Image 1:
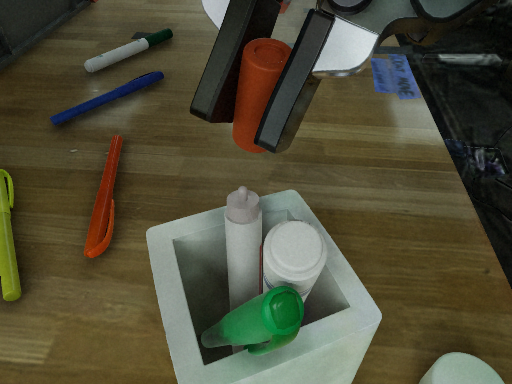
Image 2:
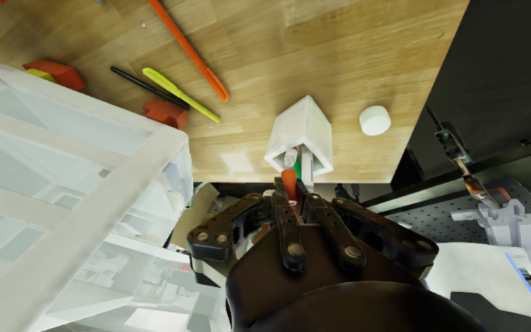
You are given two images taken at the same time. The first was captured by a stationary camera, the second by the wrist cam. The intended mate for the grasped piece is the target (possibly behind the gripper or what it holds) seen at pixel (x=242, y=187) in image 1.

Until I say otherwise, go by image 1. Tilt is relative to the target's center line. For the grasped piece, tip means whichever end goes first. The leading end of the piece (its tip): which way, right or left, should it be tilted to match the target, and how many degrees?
Right, 7°
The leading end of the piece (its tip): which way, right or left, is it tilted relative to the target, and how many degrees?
Left, 7°
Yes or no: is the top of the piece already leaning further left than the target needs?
no
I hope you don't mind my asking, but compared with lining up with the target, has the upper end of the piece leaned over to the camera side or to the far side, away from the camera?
Camera side
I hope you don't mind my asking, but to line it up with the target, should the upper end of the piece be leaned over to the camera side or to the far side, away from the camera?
Far side
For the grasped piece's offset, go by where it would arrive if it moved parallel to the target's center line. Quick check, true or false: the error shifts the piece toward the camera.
False
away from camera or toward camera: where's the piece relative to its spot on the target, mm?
away from camera, 8 mm
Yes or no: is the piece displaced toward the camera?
No
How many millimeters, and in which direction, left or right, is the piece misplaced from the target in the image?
5 mm, right
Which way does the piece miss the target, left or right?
right
